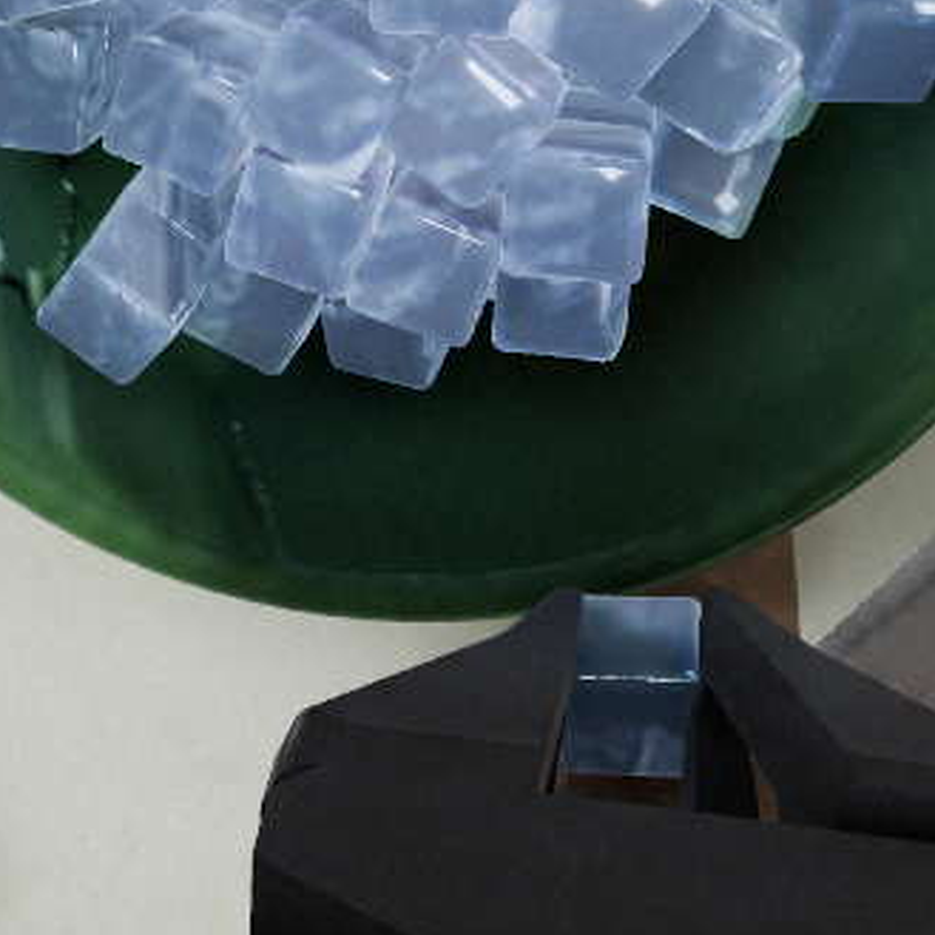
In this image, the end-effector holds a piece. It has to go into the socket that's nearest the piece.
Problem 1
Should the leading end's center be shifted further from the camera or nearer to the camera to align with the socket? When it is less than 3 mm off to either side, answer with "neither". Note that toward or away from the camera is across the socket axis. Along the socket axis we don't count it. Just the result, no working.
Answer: neither

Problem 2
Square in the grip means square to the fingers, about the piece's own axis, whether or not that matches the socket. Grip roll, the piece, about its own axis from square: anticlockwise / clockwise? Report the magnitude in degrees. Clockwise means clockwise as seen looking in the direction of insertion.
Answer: 0°

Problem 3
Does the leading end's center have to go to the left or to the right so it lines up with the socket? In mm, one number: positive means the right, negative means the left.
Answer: 0.0

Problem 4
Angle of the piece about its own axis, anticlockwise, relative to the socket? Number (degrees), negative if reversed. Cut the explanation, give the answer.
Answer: 1
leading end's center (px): (632,733)
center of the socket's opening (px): (632,743)
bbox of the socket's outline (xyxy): [554, 695, 704, 795]
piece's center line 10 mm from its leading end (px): (633,679)
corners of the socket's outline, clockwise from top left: (567,695), (704,703), (702,795), (554,786)
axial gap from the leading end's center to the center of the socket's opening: 2.0 mm
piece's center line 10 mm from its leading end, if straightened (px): (635,675)
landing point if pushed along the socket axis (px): (632,744)
